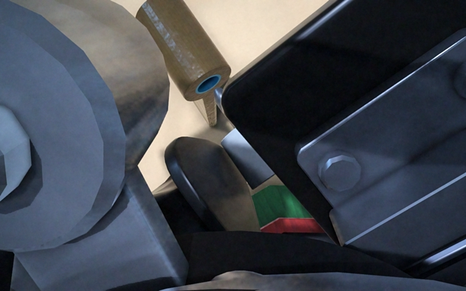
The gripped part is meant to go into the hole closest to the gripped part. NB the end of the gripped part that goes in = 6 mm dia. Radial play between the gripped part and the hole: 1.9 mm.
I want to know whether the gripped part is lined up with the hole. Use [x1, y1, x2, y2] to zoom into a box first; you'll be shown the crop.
[170, 30, 270, 130]
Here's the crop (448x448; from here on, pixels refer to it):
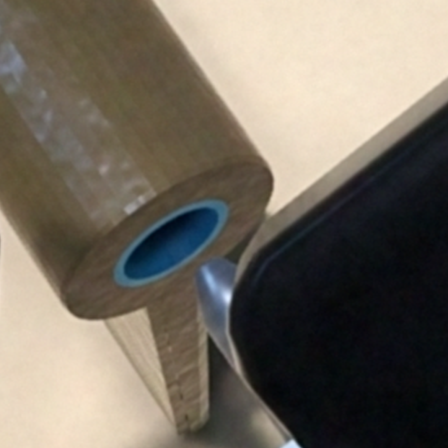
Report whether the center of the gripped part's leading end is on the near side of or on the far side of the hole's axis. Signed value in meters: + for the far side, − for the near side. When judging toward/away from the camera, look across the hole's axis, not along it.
-0.008
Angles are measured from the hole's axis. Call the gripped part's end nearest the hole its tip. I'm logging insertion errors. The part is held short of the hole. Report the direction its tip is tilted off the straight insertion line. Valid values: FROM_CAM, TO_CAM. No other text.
TO_CAM
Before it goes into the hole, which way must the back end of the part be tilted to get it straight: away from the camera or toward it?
The back end must be tilted 3.8° toward the camera.
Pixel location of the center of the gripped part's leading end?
[206, 265]
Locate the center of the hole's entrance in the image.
[171, 244]
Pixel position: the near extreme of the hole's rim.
[159, 226]
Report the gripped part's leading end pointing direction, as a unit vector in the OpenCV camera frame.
[-0.56, -0.81, 0.14]
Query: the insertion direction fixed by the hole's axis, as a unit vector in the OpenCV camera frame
[-0.54, -0.81, 0.20]
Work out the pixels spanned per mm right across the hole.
11.6
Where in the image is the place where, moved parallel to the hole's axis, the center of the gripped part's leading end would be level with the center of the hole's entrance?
[166, 206]
